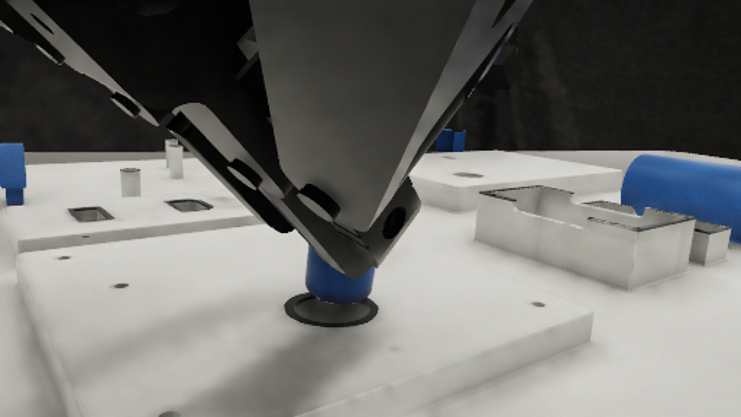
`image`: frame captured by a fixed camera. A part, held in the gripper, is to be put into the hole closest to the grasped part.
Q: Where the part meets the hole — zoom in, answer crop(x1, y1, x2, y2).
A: crop(280, 240, 430, 390)
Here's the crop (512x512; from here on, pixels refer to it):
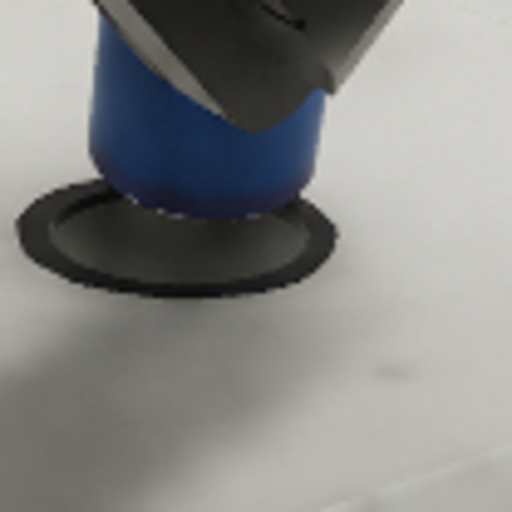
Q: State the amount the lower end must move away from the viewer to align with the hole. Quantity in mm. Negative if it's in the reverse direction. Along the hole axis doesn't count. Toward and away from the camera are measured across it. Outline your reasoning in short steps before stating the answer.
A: Lower end at (201, 153), hole at (180, 230)
Gap along the axis ≈ 4.2 mm
Pushed straight in, it lands at (199, 210)
Its miss has a component of 20.5 px away from the viewer
Scale that way ≈ 5.62 px/mm
Offset = 20.5 / 5.62 = 3.6 mm
Final answer: -3.6
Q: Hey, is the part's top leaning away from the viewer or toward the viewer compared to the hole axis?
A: toward
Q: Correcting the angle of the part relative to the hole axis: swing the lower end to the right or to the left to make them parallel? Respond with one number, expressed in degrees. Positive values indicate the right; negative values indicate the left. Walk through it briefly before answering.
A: Lower end at (201, 153)
10 mm back along its center line: (217, 30)
If it were straight, that would be at (207, 13)
The difference has a component of 10.5 px to the right
At about 14.79 px/mm, that's 10.5 / 14.79 = 0.7 mm
Its top leans asin(0.7 / 10) = 4° that way, so its lower end points to the left
Final answer: +4
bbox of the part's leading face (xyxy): [86, 88, 315, 225]
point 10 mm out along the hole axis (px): (185, 89)
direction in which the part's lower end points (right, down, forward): [-0.13, 0.88, 0.46]
